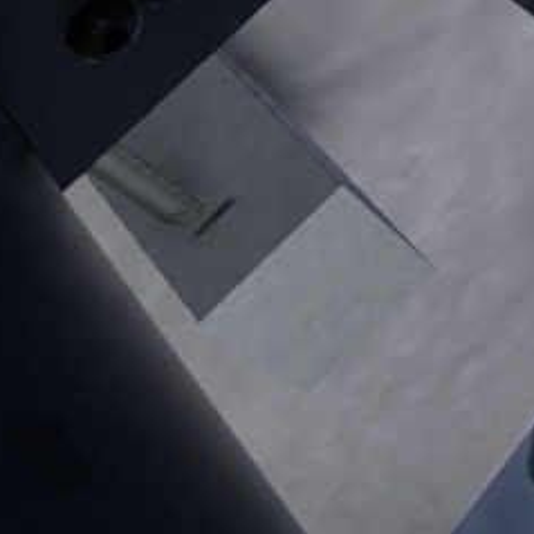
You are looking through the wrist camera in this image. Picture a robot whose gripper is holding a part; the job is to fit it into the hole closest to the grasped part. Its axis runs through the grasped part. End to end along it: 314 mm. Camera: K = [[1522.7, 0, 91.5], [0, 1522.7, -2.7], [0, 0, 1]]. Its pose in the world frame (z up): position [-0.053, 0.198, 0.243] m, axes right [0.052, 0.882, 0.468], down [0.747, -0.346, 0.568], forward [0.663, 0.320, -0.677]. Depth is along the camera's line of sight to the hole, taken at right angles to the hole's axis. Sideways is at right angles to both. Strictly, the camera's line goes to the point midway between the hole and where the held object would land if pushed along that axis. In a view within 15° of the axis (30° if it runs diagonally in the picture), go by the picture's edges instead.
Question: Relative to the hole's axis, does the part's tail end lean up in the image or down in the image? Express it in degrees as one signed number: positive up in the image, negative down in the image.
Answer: 0

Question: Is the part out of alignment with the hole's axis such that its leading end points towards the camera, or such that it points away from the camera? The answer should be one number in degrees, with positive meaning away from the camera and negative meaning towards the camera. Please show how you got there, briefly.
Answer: If it were straight, the part would be seen about 35° from end-on
It's seen about 29° from end-on
Its tail end leans 35 - 29 = 6° towards the camera, so its leading end points away from the camera
=> 6

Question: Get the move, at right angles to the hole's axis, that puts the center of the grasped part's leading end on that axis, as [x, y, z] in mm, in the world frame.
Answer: [-2.2, 3.4, 1.8]

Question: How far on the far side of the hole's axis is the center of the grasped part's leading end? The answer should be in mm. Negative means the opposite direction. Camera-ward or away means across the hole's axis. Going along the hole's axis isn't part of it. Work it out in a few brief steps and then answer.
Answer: Leading end at (191, 220), hole at (213, 217)
Gap along the axis ≈ 2.5 mm
Pushed straight in, it lands at (196, 223)
Its miss has a component of 9.7 px away from the camera
Scale that way ≈ 3.65 px/mm
Offset = 9.7 / 3.65 = 2.7 mm
=> 2.7
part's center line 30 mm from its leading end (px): (135, 180)
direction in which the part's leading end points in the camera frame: [0.45, 0.40, 0.80]
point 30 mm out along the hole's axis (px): (149, 169)
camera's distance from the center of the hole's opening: 35.1 cm
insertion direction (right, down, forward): [0.52, 0.45, 0.73]
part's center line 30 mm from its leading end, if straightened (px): (125, 172)
